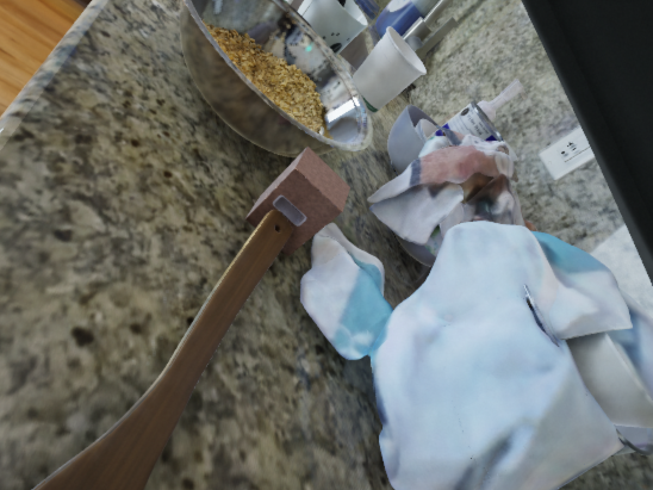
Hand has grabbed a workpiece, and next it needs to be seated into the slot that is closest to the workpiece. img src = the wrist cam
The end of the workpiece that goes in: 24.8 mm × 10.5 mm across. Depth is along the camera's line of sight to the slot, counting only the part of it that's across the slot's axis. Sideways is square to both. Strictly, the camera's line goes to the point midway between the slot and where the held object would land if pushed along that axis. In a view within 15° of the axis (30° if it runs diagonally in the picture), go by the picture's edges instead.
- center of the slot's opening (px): [289, 211]
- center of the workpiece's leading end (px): [281, 219]
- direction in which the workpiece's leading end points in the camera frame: [0.35, -0.60, 0.72]
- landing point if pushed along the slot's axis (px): [282, 218]
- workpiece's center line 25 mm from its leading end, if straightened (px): [273, 236]

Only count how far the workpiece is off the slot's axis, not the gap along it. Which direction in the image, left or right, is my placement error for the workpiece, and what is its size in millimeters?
Left, 2.5 mm

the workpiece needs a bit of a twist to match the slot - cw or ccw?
ccw

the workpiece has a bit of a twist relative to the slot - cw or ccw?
cw

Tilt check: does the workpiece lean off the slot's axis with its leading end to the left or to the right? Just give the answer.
right

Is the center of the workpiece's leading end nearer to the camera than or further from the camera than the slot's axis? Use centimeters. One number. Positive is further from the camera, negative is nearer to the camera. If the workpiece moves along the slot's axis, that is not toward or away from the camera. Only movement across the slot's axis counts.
0.93

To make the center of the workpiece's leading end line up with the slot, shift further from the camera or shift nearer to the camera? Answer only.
nearer
